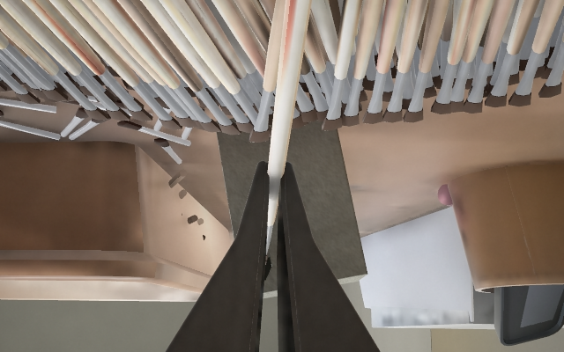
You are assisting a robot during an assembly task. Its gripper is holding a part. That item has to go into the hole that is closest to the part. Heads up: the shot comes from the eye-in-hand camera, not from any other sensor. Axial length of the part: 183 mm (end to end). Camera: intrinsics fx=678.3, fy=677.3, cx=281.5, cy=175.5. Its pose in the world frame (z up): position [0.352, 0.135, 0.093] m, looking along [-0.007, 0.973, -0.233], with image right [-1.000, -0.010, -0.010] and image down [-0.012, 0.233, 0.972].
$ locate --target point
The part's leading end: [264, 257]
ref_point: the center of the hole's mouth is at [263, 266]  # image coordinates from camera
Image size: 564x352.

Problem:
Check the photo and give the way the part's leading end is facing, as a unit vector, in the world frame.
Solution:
[0.05, 0.99, 0.16]

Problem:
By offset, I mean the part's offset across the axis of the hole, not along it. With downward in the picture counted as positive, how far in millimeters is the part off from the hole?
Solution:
-2.5 mm

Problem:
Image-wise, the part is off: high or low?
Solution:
High

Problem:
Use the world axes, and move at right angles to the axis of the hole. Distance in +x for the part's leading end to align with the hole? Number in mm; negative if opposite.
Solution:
0.5

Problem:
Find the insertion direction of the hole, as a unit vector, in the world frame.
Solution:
[0.00, 1.00, 0.00]

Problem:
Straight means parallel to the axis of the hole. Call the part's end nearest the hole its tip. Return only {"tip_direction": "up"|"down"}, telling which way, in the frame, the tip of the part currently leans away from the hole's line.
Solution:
{"tip_direction": "down"}

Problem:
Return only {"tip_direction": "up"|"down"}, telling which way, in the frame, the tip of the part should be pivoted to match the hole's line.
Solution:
{"tip_direction": "up"}

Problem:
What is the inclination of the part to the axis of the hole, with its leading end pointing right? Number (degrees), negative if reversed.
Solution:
-3

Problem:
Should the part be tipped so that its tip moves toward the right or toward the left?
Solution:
Its tip should move toward the right.

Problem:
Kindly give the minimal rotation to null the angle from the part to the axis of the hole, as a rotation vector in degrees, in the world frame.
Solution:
[-9, 0, 3]
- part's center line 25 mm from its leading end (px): [267, 236]
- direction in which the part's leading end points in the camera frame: [-0.06, 0.39, 0.92]

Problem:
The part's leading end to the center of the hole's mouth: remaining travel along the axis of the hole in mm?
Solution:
Hard to tell from nearly end-on: probably 0 to 23 mm. A side view would help.
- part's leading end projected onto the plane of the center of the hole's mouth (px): [264, 259]
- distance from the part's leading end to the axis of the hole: 2.5 mm
